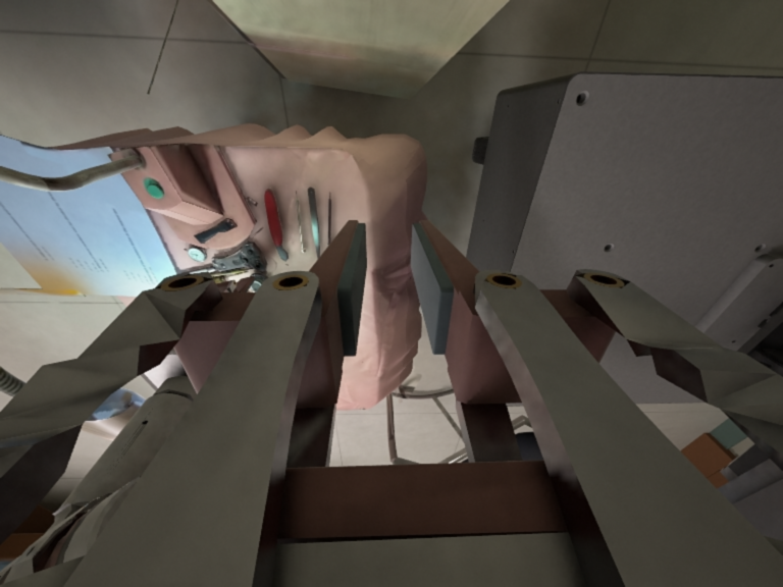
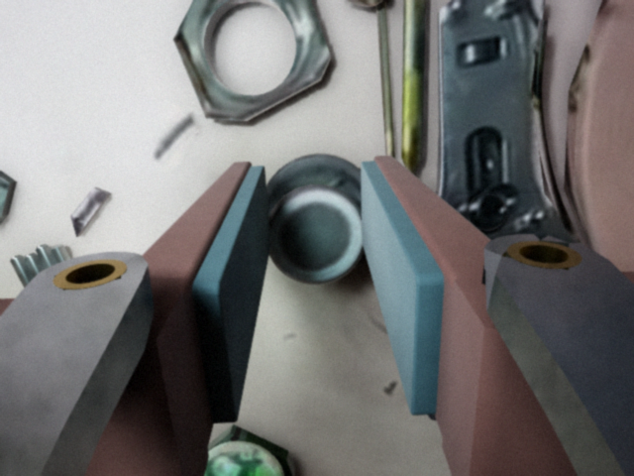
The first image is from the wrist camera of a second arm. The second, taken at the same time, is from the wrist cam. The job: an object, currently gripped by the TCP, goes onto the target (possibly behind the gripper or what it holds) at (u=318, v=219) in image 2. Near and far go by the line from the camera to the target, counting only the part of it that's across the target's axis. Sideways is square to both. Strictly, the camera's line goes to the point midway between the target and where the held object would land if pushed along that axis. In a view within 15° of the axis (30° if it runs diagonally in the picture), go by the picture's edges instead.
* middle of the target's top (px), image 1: [258, 282]
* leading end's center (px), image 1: [257, 286]
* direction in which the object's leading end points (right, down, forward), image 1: [0.08, -0.52, 0.85]
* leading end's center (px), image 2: [316, 234]
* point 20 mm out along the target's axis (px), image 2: [314, 237]
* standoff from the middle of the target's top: 10 mm
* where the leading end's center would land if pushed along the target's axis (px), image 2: [318, 225]
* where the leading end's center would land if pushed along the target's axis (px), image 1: [259, 282]

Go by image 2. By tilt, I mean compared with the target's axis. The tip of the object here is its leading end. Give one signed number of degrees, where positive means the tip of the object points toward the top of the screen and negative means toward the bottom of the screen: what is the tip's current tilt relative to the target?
-6

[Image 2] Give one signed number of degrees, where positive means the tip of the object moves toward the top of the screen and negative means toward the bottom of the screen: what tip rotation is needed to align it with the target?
6

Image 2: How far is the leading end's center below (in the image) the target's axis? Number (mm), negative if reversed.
2
